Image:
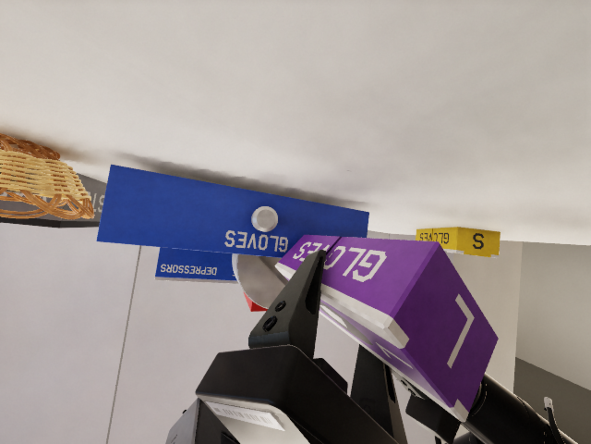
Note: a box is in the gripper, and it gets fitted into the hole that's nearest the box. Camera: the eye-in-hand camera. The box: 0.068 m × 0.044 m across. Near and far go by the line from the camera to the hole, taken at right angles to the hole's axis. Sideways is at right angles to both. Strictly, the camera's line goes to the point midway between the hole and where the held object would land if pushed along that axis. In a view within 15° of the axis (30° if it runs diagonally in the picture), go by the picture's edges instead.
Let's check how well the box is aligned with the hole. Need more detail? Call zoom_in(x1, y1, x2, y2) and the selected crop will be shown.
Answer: zoom_in(110, 90, 450, 430)
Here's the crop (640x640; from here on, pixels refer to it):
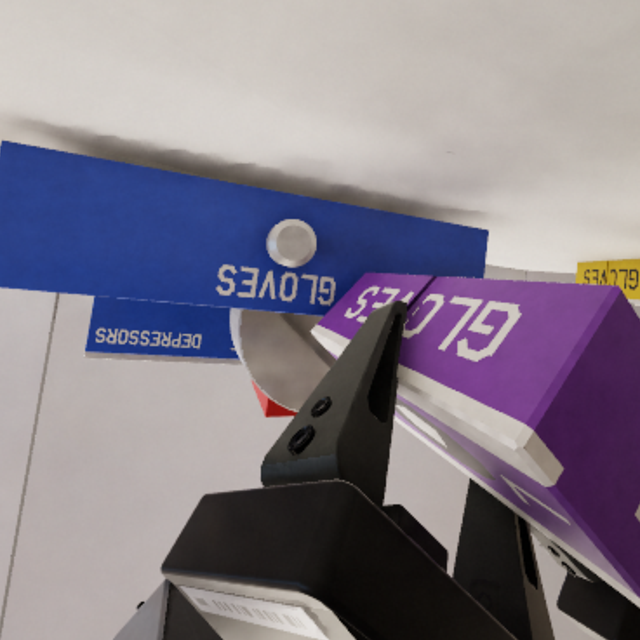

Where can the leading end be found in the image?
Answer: [378, 344]

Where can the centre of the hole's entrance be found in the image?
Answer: [332, 322]

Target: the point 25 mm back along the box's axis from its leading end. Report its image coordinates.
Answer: [402, 354]

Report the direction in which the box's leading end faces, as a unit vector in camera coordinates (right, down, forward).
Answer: [-0.40, 0.04, 0.92]

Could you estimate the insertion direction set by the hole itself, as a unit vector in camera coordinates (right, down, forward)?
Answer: [-0.43, 0.00, 0.90]

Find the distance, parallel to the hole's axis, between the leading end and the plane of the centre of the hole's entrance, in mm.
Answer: Unclear from this far: probably 58 to 86 mm. A closer look would help.

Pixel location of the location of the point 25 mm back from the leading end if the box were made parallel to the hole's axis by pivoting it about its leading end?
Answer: [404, 356]

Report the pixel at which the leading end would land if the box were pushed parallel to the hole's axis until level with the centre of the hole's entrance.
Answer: [333, 323]

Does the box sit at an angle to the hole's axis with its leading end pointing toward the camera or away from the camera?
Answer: away

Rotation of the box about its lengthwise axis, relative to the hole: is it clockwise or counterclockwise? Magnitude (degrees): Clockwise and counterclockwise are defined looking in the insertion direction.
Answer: 0 degrees
